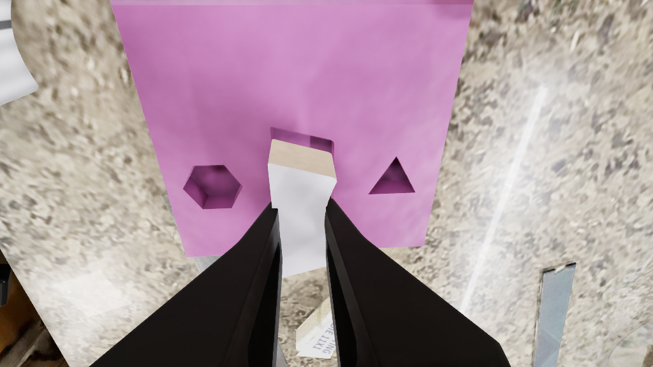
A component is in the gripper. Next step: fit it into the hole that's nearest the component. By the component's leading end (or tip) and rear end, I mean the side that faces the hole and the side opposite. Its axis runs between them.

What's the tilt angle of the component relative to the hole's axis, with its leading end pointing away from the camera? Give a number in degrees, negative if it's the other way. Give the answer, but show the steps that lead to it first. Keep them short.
If it were straight, the component would be seen about 33° from end-on
It's seen about 34° from end-on
Its rear end leans 34 - 33 = 1° further from the camera, so its leading end points nearer to the camera
Answer: -1

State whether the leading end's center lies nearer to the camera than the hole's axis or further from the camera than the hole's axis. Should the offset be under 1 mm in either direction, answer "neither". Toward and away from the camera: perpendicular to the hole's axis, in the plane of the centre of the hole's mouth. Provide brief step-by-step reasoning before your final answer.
Leading end at [304, 196], hole at [304, 184]
Gap along the axis ≈ 12.2 mm
Pushed straight in, it lands at [304, 180]
Its miss has a component of 4.4 px nearer to the camera
Scale that way ≈ 2.06 px/mm
Offset = 4.4 / 2.06 = 2.1 mm
Answer: nearer
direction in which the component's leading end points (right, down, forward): [-0.07, -0.52, 0.85]
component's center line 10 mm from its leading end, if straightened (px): [304, 211]
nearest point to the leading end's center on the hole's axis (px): [305, 201]
